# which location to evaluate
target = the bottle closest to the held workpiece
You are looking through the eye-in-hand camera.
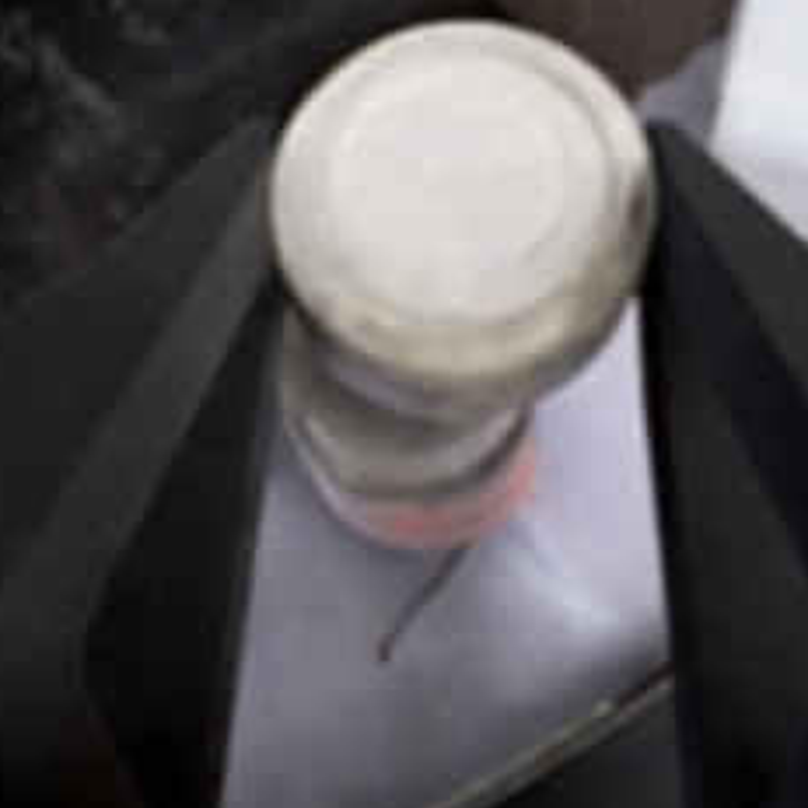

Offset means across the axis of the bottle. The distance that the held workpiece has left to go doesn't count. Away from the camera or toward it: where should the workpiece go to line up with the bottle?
Toward it
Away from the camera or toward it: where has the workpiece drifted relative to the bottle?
Away from it
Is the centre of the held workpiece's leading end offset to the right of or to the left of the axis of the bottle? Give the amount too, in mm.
7 mm right
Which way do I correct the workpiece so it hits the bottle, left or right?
left
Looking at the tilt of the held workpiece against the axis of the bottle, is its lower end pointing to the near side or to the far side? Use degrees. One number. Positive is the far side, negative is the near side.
1.3
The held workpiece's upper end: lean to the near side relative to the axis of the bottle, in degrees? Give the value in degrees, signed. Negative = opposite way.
1.3
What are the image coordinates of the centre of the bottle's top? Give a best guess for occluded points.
(403, 338)
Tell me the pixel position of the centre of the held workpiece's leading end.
(461, 247)
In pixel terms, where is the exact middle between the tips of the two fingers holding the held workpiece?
(462, 174)
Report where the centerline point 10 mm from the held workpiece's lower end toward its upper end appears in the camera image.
(461, 200)
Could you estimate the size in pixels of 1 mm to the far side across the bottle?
9.2
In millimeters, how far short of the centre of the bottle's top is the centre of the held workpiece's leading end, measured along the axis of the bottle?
16 mm
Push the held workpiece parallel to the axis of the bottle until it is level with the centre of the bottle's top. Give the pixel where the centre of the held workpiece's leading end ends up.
(471, 312)
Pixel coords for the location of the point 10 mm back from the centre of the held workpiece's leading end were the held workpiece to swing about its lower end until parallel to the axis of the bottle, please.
(454, 199)
